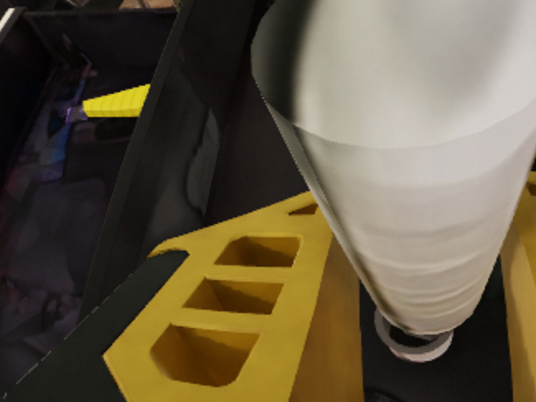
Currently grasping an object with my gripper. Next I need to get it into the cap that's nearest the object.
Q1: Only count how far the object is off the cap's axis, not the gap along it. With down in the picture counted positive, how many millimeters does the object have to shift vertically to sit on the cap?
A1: -2.6 mm
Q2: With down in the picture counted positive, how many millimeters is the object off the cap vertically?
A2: 2.6 mm
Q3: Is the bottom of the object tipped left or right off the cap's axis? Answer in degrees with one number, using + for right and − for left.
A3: -1
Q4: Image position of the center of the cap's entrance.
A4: (414, 317)
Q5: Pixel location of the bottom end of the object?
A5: (427, 310)
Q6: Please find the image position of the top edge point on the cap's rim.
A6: (414, 289)
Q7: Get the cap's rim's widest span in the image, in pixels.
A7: 65 px
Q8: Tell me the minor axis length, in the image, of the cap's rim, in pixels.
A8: 57 px
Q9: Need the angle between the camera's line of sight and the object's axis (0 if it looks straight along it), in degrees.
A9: 15 degrees
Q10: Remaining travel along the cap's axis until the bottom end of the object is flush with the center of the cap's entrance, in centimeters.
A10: Can't tell exactly when looking along the axis: probably 1.00 to 2.70 cm. A side view would help.
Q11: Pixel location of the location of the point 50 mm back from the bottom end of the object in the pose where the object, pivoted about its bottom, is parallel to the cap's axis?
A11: (420, 243)
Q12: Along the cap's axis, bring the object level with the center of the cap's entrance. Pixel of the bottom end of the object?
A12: (429, 325)
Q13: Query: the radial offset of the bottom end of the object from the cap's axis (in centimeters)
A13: 0.48 cm
